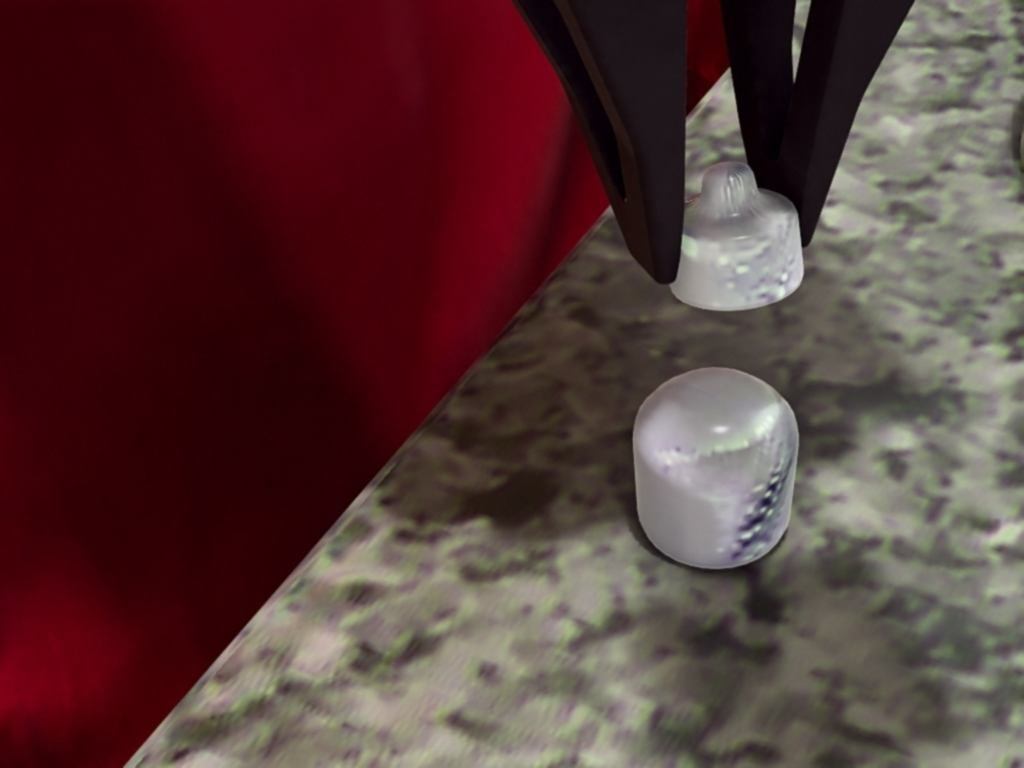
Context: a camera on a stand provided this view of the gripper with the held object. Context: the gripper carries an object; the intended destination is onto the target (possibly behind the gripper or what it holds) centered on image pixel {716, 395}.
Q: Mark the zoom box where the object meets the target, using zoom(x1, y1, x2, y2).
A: zoom(580, 140, 960, 520)
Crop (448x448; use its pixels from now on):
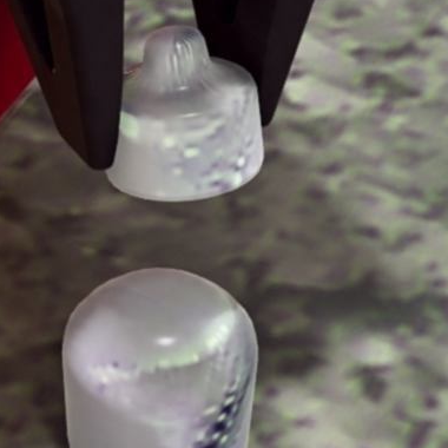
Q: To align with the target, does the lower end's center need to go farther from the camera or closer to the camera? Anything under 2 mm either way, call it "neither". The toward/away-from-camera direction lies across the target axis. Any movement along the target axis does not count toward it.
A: closer
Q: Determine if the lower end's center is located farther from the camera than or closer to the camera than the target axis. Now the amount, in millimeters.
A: 3 mm farther
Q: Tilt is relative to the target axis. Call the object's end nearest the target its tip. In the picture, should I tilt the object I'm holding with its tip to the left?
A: Yes
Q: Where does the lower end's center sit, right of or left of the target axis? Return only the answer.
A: right
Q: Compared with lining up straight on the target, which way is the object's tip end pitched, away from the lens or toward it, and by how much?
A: Toward the lens, 12°
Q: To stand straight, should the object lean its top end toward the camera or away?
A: toward
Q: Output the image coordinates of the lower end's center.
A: (184, 167)
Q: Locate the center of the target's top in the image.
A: (160, 301)
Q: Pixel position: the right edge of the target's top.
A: (218, 303)
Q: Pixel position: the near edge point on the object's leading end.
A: (181, 204)
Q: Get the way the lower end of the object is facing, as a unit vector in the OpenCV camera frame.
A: [0.12, 0.87, 0.48]
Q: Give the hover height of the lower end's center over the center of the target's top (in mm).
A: 23
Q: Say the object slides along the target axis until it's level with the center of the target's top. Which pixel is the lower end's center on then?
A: (180, 288)
